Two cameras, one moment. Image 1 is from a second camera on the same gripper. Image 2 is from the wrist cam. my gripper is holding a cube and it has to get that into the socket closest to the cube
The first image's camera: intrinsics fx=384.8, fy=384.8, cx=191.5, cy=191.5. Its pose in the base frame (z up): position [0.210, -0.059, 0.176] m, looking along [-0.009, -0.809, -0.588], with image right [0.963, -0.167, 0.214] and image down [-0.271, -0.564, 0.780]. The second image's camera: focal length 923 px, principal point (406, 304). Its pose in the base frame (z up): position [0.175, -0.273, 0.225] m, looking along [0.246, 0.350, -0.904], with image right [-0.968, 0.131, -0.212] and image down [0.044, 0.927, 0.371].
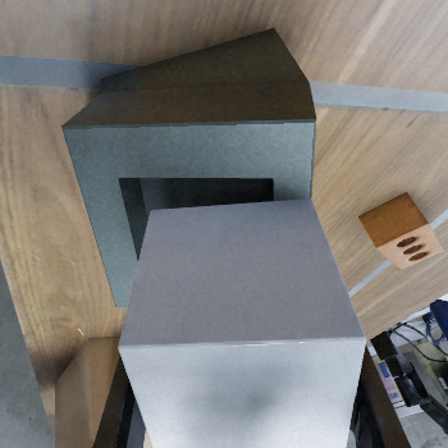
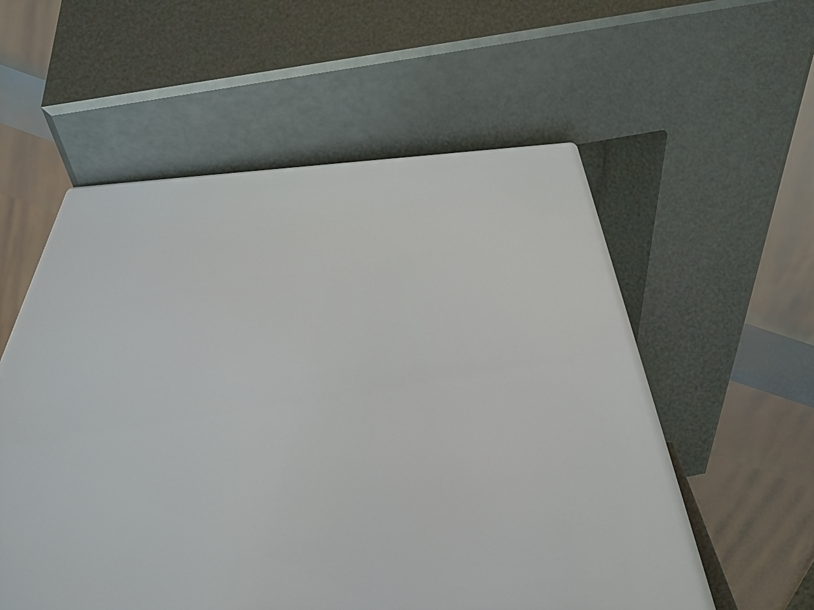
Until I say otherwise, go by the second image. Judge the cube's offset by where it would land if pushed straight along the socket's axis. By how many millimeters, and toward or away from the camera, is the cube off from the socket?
9.6 mm toward the camera.
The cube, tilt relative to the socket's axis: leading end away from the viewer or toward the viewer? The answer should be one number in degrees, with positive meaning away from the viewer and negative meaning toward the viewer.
+1
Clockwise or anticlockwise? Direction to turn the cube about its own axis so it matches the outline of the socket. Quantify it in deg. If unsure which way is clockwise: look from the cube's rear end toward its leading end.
clockwise, 1 degree
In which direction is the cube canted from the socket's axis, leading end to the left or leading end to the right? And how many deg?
right, 8 degrees
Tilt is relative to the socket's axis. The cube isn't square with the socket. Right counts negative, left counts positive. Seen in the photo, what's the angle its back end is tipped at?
8°
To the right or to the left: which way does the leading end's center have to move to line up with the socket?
right
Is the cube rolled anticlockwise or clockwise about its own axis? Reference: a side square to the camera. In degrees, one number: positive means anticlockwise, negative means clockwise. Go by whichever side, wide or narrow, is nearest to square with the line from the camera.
+8
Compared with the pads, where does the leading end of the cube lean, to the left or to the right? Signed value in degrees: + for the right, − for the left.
0
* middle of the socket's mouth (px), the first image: (199, 240)
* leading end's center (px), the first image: (234, 263)
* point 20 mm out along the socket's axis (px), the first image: (191, 270)
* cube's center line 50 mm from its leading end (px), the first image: (240, 365)
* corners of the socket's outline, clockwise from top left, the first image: (117, 177), (273, 178), (273, 296), (143, 287)
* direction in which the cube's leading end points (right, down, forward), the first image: [0.05, -0.54, 0.84]
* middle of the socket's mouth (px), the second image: (448, 333)
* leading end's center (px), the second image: (351, 341)
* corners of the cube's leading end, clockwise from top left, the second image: (65, 185), (576, 138), (561, 455), (190, 485)
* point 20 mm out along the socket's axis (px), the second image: (477, 428)
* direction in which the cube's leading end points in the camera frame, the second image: [-0.03, -0.69, 0.73]
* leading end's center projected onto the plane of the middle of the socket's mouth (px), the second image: (346, 316)
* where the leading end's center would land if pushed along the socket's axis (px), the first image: (235, 255)
